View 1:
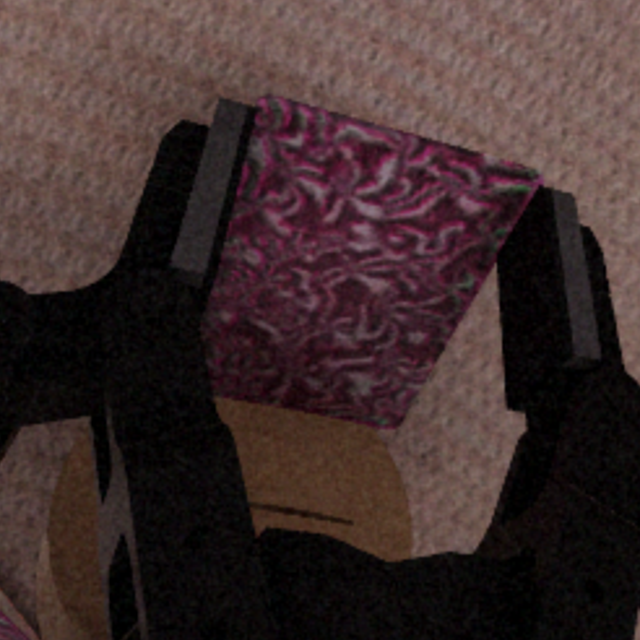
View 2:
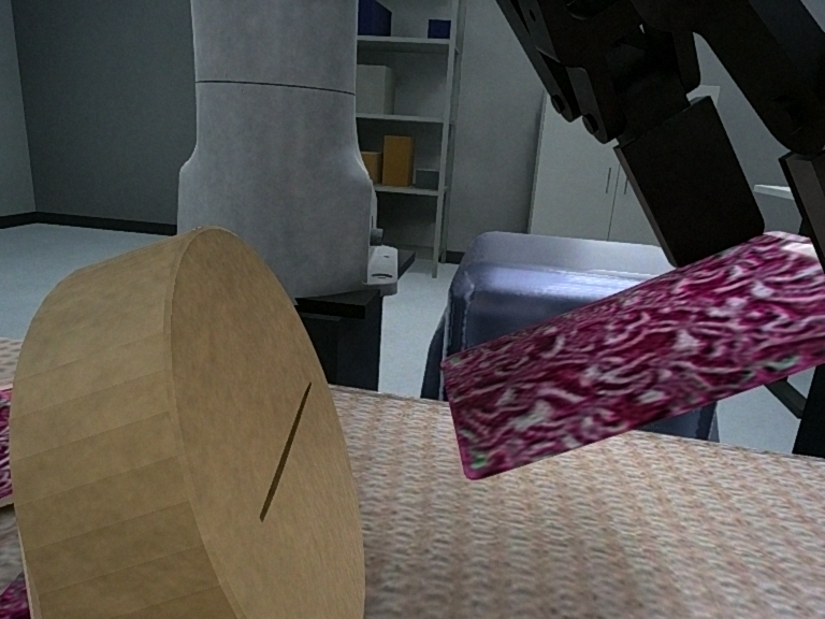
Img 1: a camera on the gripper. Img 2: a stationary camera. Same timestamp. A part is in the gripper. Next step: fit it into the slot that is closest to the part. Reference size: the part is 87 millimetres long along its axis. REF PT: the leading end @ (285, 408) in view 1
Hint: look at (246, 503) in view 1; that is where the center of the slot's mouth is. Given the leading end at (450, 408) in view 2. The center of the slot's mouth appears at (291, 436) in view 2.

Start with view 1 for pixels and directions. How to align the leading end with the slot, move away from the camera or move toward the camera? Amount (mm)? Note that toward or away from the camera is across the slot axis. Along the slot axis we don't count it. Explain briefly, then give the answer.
View 1: leading end at (285, 408), slot at (246, 503)
View 2: leading end at (450, 408), slot at (291, 436)
Let g be the gap along the axis, d the offset away from view 1's camera, and s the offset to the right in view 1
s ≈ -0.6 mm
In view 1 it looks 21.8 mm out along the axis: 0.54 g + 0.84 d = 21.8
In view 2 it looks 31.9 mm out along the axis: 0.95 g + 0.05 d - 0.3 s = 31.9
Solving: g = 33.1 mm, d = 4.6 mm
=> 4.6 mm toward
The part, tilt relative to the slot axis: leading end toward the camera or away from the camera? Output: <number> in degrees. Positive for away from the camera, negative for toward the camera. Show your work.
If it were straight, the part would be seen about 39° from end-on
It's seen about 36° from end-on
Its rear end leans 39 - 36 = 3° toward the camera, so its leading end points away from the camera
=> 3
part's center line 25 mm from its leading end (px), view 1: (314, 344)
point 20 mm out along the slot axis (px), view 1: (266, 457)
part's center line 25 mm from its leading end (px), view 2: (565, 365)
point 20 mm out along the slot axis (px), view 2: (382, 407)
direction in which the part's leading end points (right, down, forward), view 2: [-0.93, 0.36, 0.07]
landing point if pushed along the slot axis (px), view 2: (299, 455)
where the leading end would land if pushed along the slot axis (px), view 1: (250, 487)
